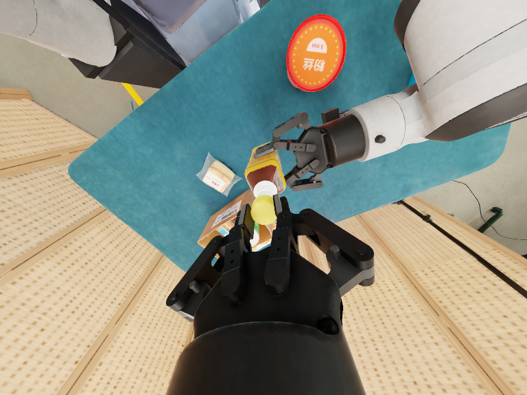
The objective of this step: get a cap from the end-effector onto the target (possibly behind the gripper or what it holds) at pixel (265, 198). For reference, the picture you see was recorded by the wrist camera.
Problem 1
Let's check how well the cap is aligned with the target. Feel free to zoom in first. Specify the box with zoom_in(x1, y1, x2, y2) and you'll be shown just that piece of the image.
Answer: zoom_in(210, 160, 310, 260)
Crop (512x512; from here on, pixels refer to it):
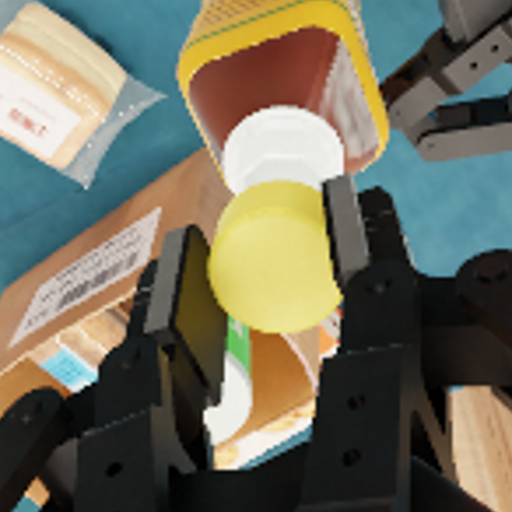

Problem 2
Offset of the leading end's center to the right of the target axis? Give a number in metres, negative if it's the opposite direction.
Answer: 0.0000

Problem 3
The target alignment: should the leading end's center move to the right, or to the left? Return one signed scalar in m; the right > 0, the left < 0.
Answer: 0.0000

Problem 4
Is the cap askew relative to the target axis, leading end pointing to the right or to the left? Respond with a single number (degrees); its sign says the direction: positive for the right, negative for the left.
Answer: 3

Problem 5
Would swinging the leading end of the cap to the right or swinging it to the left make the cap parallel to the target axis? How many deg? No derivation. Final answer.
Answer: Left, 3°

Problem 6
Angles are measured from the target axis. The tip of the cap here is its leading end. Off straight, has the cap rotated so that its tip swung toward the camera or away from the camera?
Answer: Away from the camera

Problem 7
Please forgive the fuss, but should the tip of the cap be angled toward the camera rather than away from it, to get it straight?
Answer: Yes

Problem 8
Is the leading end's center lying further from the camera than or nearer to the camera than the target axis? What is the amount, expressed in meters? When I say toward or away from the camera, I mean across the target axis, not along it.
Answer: Further, 0.0020 m
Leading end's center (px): (282,240)
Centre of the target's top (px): (282,196)
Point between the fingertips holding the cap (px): (272,250)
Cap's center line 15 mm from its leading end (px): (278,270)
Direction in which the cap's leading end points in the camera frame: [0.07, -0.37, 0.93]
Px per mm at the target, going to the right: 4.0
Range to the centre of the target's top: 20.3 cm
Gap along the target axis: 0.0173 m
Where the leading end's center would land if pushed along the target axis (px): (282,202)
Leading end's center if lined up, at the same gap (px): (282,233)
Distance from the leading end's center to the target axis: 0.0020 m
